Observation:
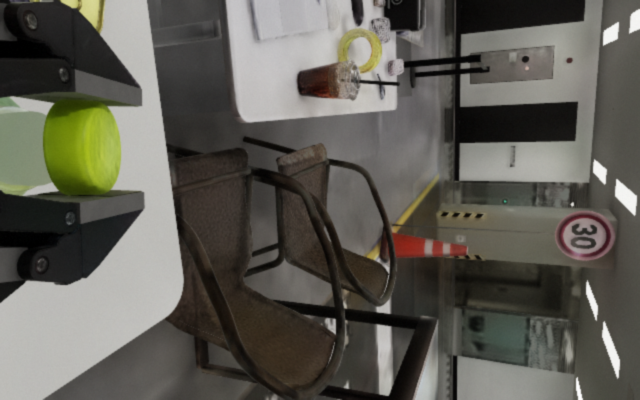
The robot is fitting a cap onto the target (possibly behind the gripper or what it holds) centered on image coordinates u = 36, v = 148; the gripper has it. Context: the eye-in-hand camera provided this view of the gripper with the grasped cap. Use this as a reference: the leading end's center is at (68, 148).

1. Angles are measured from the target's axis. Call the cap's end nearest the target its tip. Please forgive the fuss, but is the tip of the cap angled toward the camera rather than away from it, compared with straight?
Yes
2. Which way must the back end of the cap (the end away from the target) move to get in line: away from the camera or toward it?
Toward it
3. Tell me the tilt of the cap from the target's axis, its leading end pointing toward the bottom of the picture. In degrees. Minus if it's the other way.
-1
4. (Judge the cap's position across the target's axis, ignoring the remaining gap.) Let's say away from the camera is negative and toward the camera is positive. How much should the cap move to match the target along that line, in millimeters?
-5 mm
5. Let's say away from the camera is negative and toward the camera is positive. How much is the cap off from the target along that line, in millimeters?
+5 mm
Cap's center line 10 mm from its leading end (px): (100, 148)
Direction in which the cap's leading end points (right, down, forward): [-1.00, 0.01, -0.08]
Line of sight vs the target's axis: 35°
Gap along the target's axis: 2.2 cm
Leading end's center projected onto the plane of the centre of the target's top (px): (23, 148)
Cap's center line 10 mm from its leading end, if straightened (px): (91, 147)
